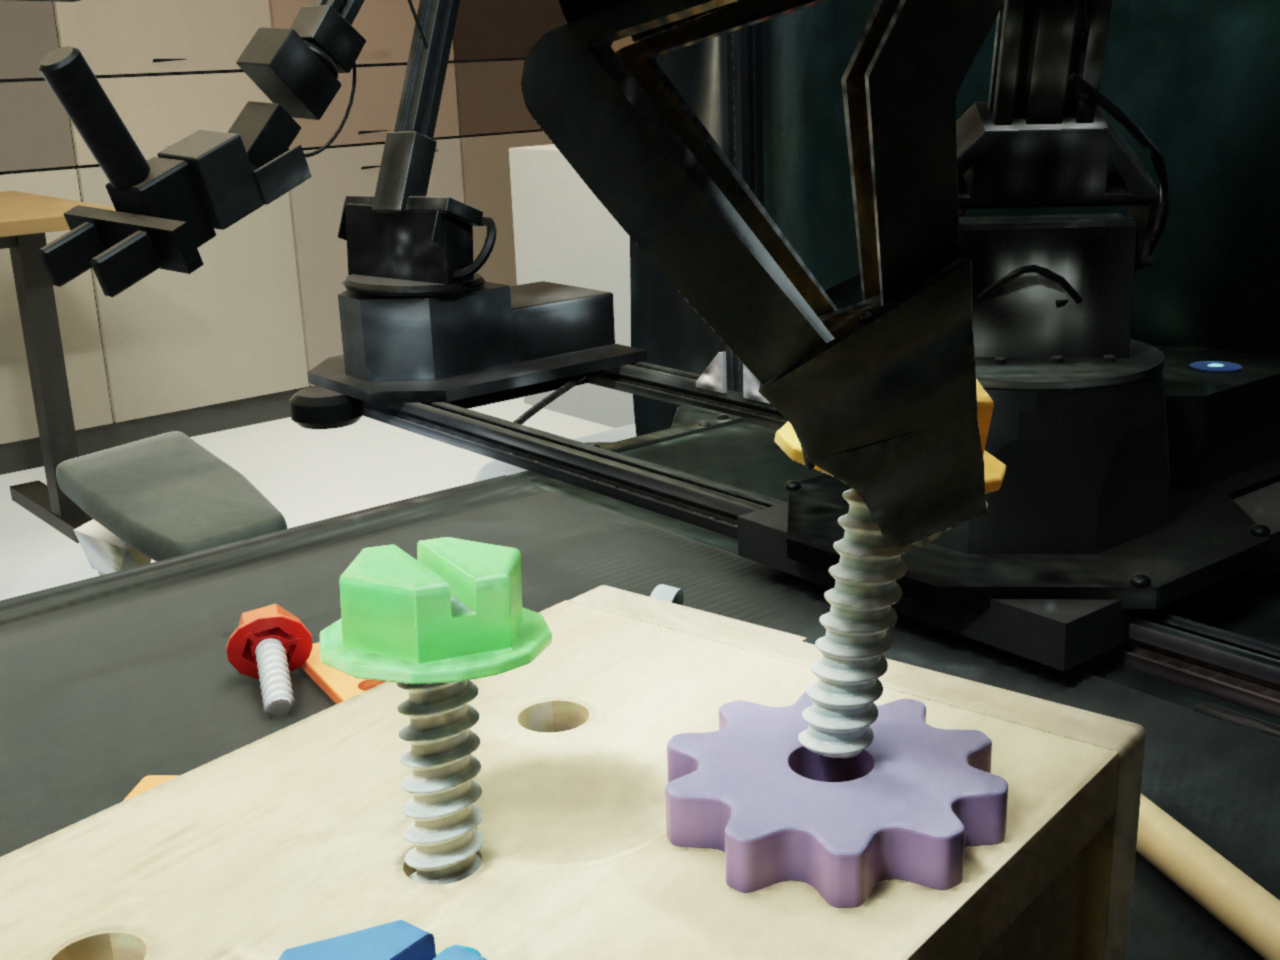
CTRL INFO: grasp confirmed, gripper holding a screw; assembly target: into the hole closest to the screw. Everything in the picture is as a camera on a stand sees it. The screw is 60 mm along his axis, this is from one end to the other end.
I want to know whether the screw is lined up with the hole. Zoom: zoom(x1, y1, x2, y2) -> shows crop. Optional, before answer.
zoom(600, 450, 990, 840)
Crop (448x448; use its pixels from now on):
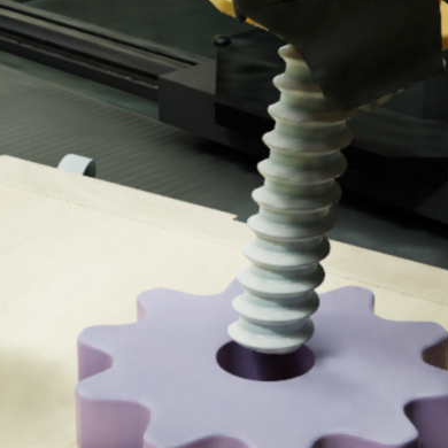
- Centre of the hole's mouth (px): x=265, y=357
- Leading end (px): x=265, y=340
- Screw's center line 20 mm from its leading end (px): x=291, y=204
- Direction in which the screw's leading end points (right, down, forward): [-0.14, 0.95, 0.28]
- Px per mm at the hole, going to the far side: 3.5
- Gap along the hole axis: 2 mm
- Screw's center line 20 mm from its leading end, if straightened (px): x=265, y=203
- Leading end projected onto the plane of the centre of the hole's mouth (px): x=265, y=356
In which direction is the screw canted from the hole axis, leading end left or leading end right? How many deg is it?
10° left
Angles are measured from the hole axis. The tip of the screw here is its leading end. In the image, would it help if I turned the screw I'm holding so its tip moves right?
Yes
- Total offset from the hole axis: 0 mm
